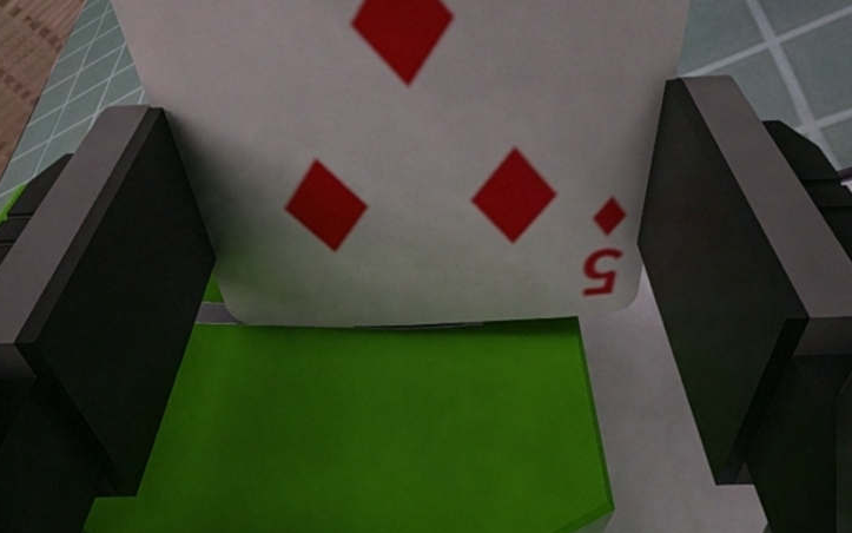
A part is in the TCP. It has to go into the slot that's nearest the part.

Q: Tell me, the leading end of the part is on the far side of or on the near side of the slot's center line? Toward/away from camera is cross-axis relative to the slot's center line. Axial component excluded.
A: Near side

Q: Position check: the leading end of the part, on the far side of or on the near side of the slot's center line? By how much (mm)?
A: Near side, 5 mm

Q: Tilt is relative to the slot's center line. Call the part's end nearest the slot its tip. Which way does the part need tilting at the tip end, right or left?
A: Left

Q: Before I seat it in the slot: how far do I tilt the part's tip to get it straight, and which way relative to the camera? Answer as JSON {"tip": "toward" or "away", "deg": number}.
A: {"tip": "away", "deg": 2}

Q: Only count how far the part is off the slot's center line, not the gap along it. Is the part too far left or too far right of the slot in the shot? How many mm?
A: Right, 23 mm

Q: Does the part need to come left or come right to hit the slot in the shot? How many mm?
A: Left, 23 mm
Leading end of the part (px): (429, 320)
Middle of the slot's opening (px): (263, 315)
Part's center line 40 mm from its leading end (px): (403, 43)
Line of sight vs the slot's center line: 43°
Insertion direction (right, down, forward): [-0.06, 0.73, 0.68]
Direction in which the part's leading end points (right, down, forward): [0.07, 0.74, 0.67]
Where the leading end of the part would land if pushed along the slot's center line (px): (427, 336)
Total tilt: 8°
